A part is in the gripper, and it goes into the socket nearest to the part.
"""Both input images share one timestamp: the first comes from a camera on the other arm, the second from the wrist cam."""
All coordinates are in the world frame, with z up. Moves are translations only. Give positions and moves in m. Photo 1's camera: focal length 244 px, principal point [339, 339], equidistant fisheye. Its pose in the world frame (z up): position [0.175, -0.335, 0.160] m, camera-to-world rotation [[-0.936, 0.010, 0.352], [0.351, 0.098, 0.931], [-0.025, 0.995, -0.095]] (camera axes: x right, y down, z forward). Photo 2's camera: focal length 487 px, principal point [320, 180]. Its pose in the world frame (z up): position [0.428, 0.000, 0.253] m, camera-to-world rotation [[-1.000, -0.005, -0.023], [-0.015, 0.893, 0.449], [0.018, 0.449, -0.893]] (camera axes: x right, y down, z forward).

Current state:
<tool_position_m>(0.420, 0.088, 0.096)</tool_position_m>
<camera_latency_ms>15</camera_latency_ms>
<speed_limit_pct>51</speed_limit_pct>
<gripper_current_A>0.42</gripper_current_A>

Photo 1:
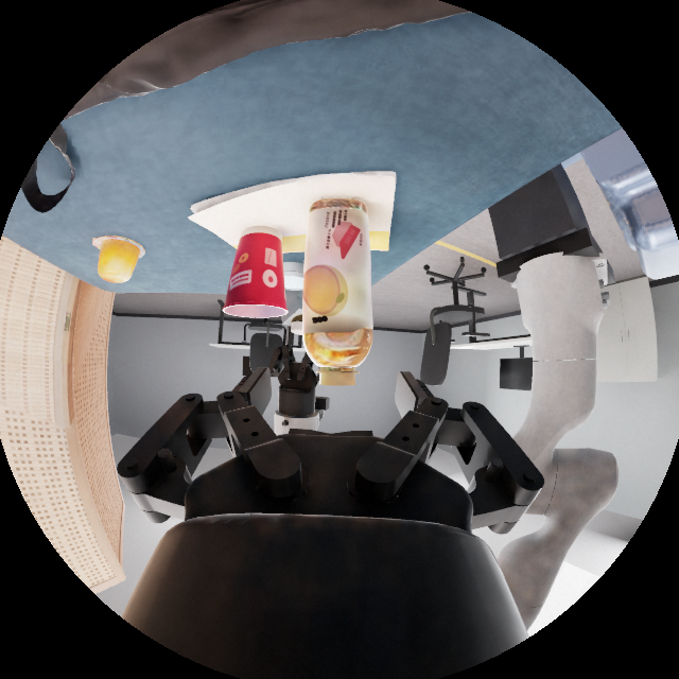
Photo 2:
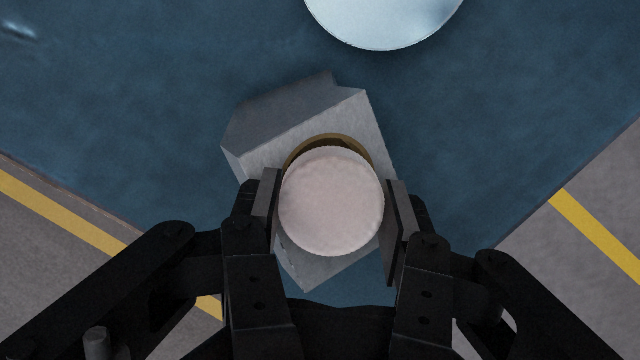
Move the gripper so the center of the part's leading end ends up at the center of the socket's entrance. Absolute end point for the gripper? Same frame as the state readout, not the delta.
(0.420, 0.090, 0.086)
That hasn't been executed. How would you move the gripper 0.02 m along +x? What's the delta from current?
(0.020, 0.000, 0.000)
